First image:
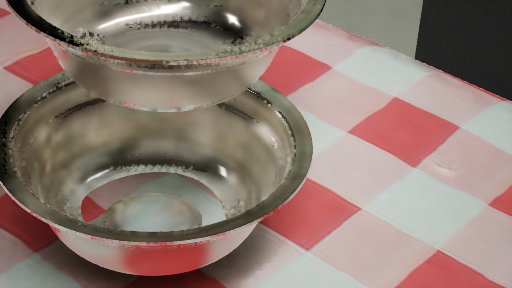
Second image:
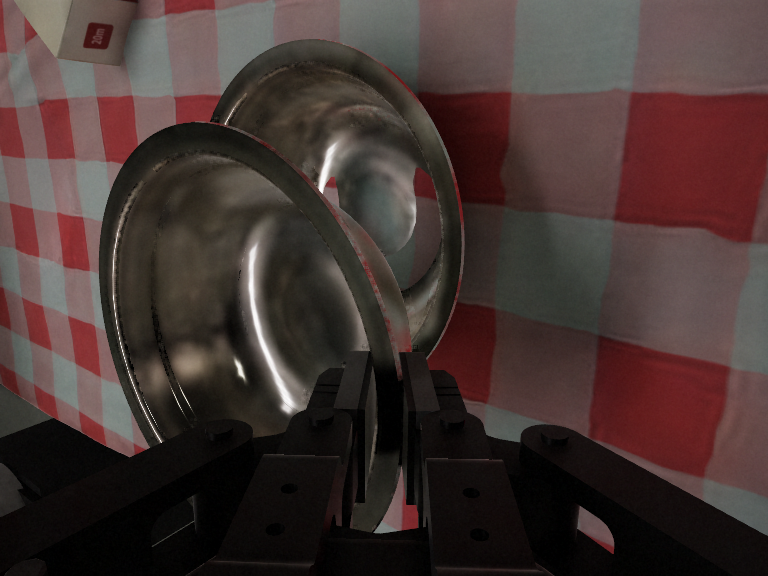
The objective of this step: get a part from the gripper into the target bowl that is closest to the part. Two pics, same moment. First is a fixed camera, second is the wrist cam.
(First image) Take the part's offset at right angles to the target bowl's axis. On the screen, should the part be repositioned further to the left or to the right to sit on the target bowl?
It should be repositioned further to the left.
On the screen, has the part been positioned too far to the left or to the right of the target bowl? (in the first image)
It has been positioned too far to the right.
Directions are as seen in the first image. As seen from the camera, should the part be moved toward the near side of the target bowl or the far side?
near
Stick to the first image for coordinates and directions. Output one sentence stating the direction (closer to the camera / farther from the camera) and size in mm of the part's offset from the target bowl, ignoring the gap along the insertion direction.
The part is 33.2 mm farther from the camera.
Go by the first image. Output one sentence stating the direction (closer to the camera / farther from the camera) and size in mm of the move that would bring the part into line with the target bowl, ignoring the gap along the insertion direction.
Move it 33.2 mm closer to the camera.
